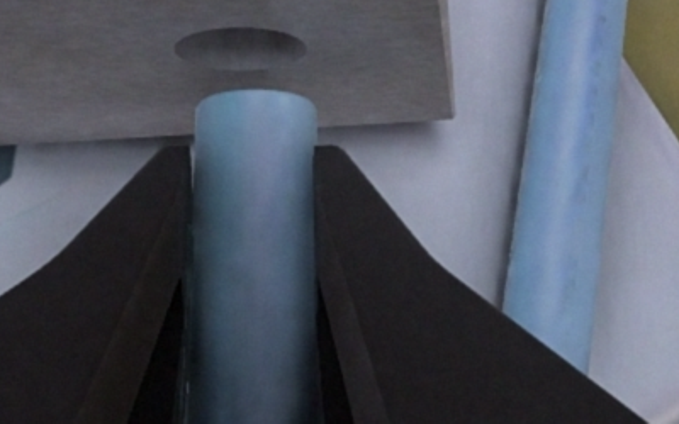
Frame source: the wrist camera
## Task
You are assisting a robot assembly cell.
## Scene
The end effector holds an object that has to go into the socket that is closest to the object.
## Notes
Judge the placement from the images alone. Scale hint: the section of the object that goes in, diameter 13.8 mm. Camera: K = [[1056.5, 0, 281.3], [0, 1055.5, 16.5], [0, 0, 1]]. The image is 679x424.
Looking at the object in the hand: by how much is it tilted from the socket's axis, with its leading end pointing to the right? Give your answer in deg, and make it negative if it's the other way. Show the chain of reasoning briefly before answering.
Leading end at (256, 106)
30 mm back along its center line: (254, 384)
If it were straight, that would be at (257, 384)
The difference has a component of 2.6 px to the left
At about 9.63 px/mm, that's 2.6 / 9.63 = 0.3 mm
Its tail end leans asin(0.3 / 30) = 1° that way, so its leading end points to the right
Final answer: 1
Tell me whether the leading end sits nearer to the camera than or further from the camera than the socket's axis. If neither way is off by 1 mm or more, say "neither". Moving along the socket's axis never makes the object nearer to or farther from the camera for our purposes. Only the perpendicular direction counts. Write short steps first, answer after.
Leading end at (256, 106), socket at (240, 50)
Gap along the axis ≈ 5.3 mm
Pushed straight in, it lands at (256, 61)
Its miss has a component of 11.7 px further from the camera
Scale that way ≈ 2.8 px/mm
Offset = 11.7 / 2.8 = 4.2 mm
Final answer: Further
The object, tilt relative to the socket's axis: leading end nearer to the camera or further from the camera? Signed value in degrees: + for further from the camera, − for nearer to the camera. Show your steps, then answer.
If it were straight, the object would be seen about 74° from end-on
It's seen about 74° from end-on
Its tail end leans 74 - 74 = 0°
Final answer: 0
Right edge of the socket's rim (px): (307, 50)
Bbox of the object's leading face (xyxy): [195, 88, 316, 122]
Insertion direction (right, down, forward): [-0.01, -0.94, 0.35]
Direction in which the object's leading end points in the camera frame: [0.00, -0.93, 0.36]
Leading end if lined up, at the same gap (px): (240, 95)
